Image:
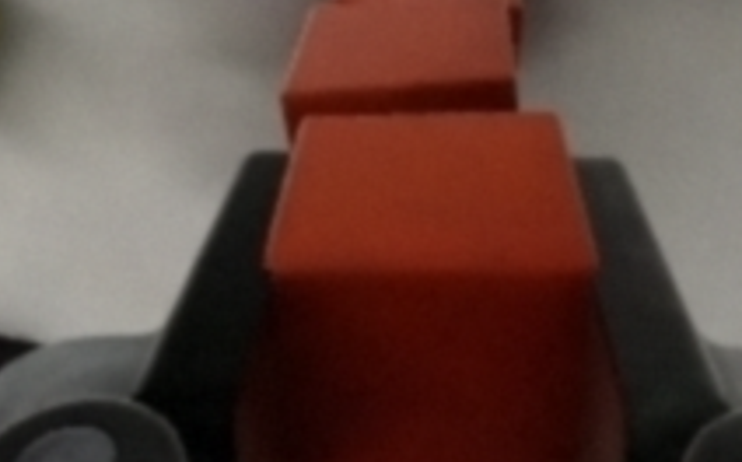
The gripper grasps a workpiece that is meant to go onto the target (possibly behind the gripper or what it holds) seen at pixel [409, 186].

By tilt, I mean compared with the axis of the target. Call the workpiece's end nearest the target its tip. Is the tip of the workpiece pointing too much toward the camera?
No
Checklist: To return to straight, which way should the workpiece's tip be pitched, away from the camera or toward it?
The tip should be pitched 2° toward the camera.
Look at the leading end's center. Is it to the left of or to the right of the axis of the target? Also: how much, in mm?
2.9 mm right
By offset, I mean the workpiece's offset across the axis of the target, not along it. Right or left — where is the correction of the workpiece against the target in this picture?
Left
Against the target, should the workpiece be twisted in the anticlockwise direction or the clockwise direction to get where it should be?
anticlockwise
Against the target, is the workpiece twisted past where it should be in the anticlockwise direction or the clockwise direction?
clockwise
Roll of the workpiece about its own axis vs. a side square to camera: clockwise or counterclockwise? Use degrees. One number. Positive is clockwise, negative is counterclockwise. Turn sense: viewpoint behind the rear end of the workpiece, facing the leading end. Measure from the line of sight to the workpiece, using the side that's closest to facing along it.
-2
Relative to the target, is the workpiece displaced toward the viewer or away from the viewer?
Toward the viewer
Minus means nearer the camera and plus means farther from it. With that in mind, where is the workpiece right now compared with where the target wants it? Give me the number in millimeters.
-0.8 mm
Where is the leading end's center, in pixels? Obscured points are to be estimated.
(433, 219)
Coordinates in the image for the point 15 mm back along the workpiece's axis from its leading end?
(433, 313)
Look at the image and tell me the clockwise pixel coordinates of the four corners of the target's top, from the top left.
(276, 94), (517, 75), (530, 270), (313, 283)
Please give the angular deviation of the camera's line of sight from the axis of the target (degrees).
34
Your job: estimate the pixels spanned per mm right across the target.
8.9
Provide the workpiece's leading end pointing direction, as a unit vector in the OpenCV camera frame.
[0.03, -0.41, 0.91]
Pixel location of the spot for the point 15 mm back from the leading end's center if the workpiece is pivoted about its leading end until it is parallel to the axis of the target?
(429, 318)
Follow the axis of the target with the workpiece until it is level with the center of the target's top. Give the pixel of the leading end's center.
(434, 182)
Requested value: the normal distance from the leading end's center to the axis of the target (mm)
3.0
